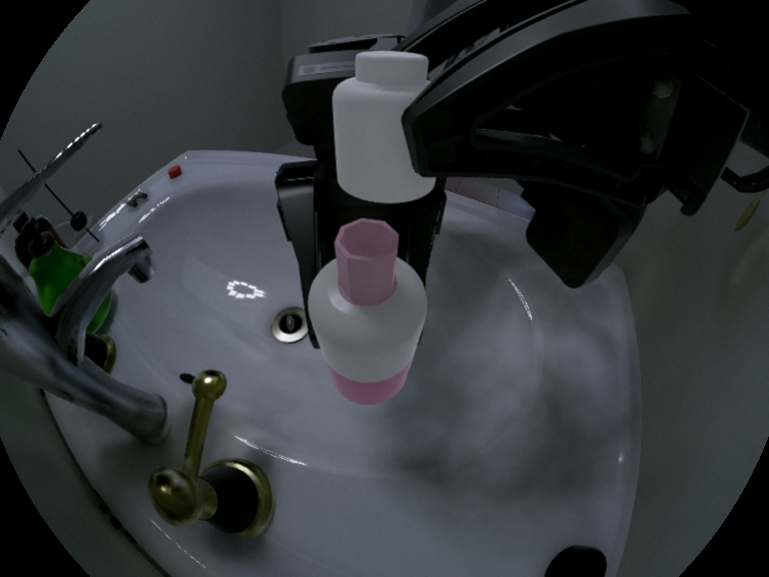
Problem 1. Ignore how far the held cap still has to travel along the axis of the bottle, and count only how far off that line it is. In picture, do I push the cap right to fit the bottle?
No

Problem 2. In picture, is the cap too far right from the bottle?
Yes

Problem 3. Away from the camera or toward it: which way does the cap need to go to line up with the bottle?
toward

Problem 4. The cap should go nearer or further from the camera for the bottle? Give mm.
Nearer, 1 mm.
